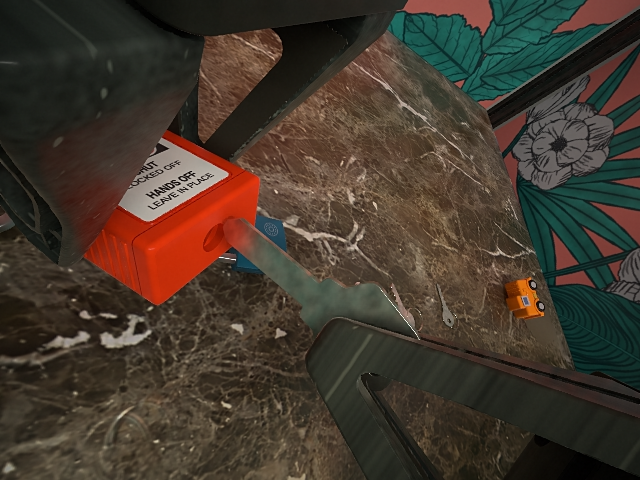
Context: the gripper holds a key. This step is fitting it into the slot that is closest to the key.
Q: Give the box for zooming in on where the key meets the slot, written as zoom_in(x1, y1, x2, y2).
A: zoom_in(170, 110, 360, 300)
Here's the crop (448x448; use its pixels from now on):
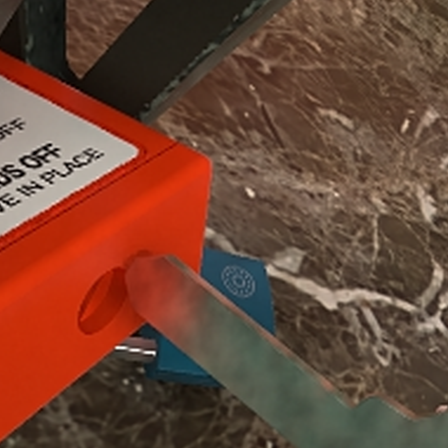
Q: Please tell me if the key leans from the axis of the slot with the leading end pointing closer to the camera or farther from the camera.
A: closer
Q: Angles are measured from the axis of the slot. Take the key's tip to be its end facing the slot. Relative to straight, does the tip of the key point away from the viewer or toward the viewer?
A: toward
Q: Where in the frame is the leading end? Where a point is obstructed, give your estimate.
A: (133, 265)
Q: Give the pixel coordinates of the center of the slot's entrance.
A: (104, 301)
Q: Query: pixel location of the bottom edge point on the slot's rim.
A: (84, 334)
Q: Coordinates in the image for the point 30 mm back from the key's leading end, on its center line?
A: (344, 440)
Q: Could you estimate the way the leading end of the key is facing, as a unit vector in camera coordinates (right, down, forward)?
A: [-0.77, -0.61, 0.19]
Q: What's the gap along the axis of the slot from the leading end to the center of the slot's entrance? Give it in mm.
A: 1.3 mm
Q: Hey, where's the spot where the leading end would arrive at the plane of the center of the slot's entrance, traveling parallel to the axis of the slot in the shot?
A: (124, 260)
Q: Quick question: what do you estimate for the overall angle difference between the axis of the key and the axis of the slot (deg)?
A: 10 deg
